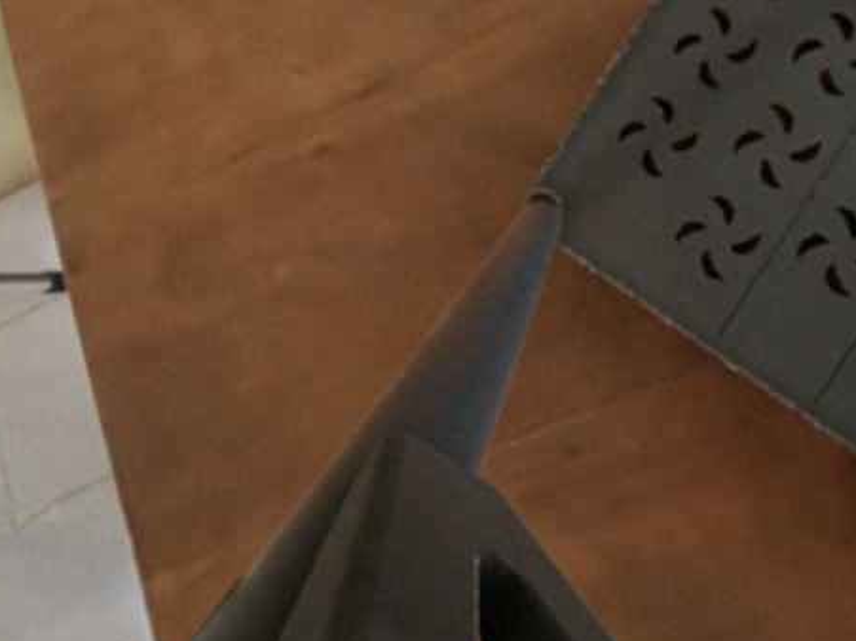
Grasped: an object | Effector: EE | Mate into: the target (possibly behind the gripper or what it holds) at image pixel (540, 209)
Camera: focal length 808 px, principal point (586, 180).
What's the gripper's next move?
Swing the object's back end 9° up in the image and 17° away from the camera, pivoting on its leading end. Shift the object 2.7 mm up in the image and 4.7 mm away from the camera. Then guide it straight in.
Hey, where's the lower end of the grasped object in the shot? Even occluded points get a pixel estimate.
(542, 217)
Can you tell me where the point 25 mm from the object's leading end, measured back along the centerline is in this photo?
(537, 227)
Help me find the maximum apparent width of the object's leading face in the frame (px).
33
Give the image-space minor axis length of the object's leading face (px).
32
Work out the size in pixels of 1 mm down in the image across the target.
2.6
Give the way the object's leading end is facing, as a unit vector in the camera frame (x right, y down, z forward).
[0.02, -0.09, 1.00]
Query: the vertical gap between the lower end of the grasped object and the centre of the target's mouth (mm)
8.0
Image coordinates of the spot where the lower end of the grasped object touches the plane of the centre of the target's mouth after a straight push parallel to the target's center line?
(549, 219)
